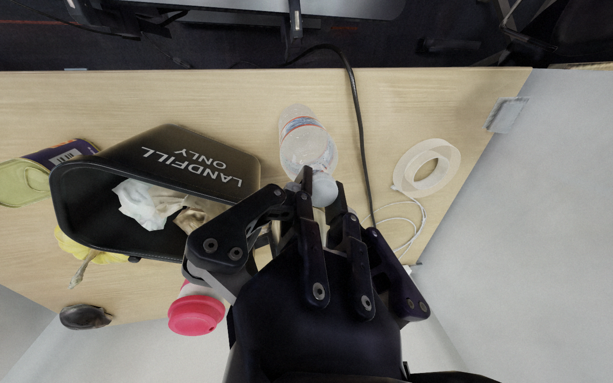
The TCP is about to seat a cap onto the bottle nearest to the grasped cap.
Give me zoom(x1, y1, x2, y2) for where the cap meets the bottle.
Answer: zoom(280, 130, 380, 230)
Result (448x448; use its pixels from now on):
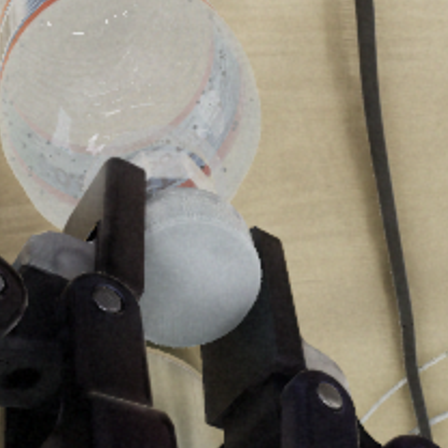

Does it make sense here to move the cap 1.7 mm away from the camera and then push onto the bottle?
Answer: No. That move goes the wrong way. Swing the cap's tail end 8° away from the camera, pivoting on its leading end. Move the cap 1.7 mm toward the camera. Then slide it straight on.
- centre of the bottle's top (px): (164, 219)
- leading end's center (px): (177, 255)
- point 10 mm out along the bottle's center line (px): (173, 246)
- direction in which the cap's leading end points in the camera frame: [-0.09, -0.47, 0.88]
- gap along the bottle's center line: 10.9 mm
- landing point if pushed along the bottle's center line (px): (167, 225)
